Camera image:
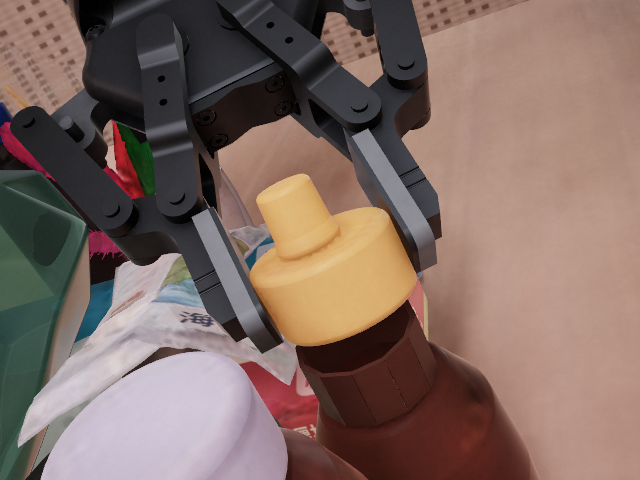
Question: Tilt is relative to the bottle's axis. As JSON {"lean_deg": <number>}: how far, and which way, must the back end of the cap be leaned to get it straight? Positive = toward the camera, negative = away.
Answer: {"lean_deg": 12}
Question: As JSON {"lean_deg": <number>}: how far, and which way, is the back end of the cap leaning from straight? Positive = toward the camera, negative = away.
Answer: {"lean_deg": -12}
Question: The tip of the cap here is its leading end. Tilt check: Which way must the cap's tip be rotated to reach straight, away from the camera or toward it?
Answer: The tip must be rotated 12° away from the camera.
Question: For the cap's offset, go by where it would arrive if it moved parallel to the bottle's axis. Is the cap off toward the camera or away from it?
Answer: away
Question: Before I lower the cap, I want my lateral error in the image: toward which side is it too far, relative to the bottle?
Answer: The right.
